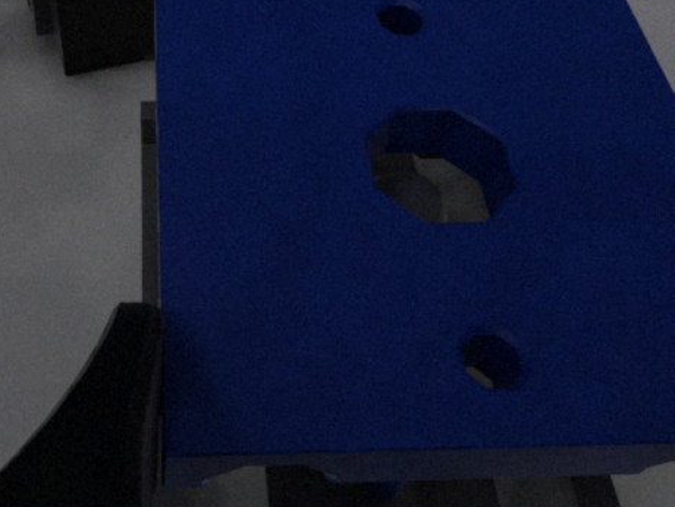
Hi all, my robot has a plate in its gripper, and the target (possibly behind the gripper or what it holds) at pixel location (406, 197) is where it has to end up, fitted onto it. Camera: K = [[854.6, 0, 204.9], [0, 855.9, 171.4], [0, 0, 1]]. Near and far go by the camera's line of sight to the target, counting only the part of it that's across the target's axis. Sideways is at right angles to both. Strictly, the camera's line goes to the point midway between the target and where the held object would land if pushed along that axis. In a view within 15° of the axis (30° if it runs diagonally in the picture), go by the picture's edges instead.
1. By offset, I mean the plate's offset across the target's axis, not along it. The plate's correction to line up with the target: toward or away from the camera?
Away
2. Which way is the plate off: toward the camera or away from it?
Toward the camera, 2.6 mm.
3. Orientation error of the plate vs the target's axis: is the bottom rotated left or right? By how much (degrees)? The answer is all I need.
Left, 0.6°
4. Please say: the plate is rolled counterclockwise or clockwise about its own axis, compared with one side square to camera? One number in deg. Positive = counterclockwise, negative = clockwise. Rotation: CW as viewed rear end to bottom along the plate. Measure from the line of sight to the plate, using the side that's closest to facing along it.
30.1
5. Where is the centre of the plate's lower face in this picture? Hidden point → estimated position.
(420, 206)
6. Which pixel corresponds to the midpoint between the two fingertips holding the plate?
(468, 355)
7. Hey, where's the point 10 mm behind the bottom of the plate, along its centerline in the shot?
(437, 170)
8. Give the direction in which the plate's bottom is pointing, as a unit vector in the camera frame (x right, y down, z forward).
[-0.06, 0.61, 0.79]
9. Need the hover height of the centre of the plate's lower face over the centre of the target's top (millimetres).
2.2 mm
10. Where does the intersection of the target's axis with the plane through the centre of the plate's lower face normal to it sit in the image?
(409, 189)
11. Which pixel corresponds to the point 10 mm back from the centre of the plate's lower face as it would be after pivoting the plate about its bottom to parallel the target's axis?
(436, 170)
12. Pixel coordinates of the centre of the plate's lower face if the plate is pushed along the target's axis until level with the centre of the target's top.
(417, 214)
